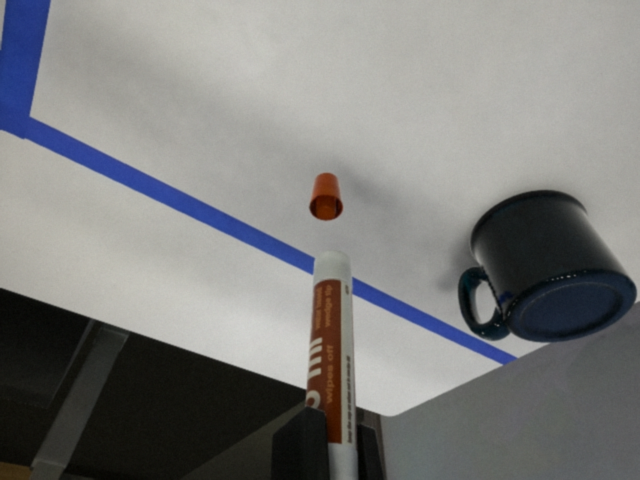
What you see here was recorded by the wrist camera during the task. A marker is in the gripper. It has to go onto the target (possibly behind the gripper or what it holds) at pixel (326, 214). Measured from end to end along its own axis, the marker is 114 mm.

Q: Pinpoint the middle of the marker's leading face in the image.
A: [332, 262]
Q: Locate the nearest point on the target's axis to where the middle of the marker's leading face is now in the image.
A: [325, 259]
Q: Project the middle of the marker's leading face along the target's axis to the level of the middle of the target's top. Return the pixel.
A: [332, 217]
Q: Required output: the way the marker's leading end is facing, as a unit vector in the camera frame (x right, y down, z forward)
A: [0.04, -0.69, 0.72]
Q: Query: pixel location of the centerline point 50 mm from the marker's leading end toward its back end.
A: [331, 361]
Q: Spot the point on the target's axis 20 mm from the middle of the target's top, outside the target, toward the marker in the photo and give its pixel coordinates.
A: [325, 240]
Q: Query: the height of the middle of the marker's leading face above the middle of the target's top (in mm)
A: 33 mm
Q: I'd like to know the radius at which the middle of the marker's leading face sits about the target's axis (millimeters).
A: 4 mm
